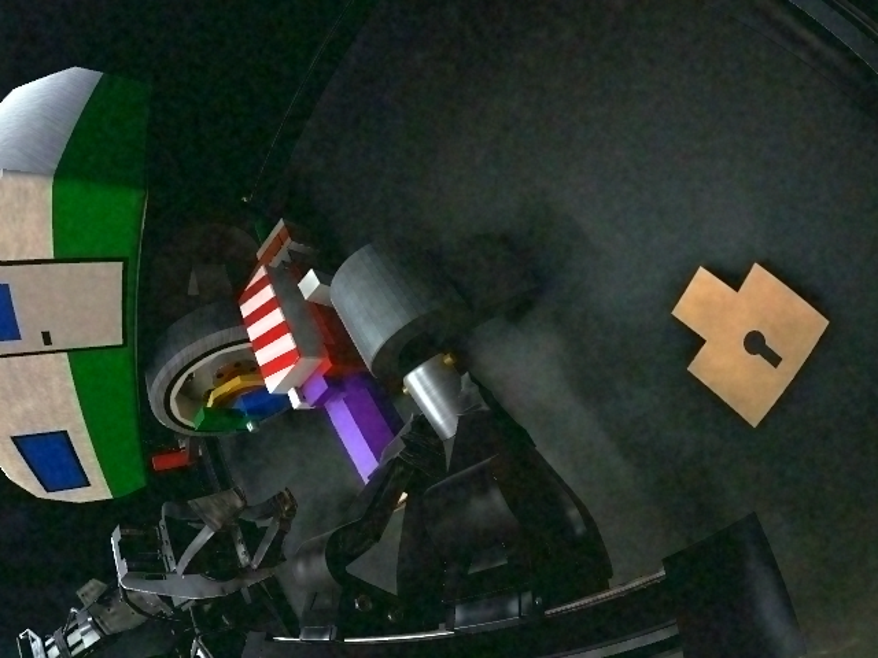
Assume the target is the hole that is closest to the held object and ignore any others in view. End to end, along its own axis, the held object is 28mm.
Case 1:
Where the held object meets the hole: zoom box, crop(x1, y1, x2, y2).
crop(330, 300, 500, 470)
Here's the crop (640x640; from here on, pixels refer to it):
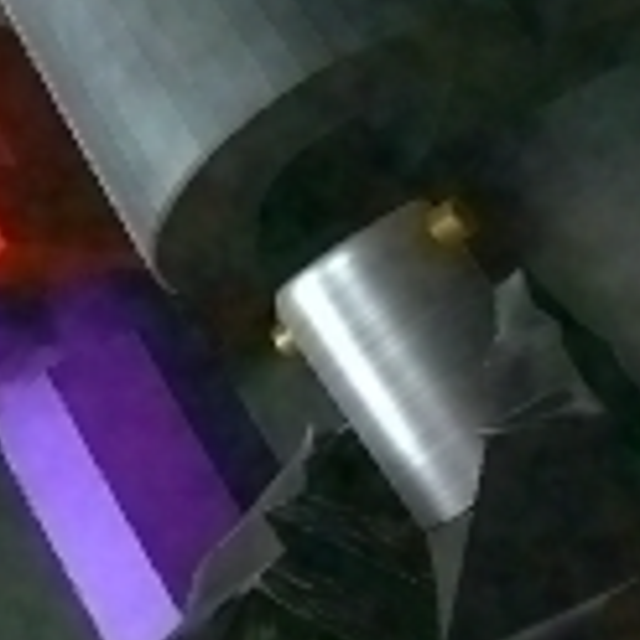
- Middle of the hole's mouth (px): x=351, y=168
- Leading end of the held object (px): x=349, y=248
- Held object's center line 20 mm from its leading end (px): x=460, y=412
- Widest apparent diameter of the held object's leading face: 189 px
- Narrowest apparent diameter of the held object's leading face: 19 px
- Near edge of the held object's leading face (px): x=342, y=240
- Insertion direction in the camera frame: [-0.52, -0.75, 0.41]
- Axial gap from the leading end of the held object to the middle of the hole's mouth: 8.2 mm
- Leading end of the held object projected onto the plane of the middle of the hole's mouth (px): x=309, y=186
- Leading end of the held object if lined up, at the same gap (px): x=392, y=229
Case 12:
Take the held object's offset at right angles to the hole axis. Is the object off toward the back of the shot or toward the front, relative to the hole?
Toward the front
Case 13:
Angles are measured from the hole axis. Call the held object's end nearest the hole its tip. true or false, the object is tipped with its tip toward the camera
true
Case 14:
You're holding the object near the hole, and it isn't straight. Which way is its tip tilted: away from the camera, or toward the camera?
toward
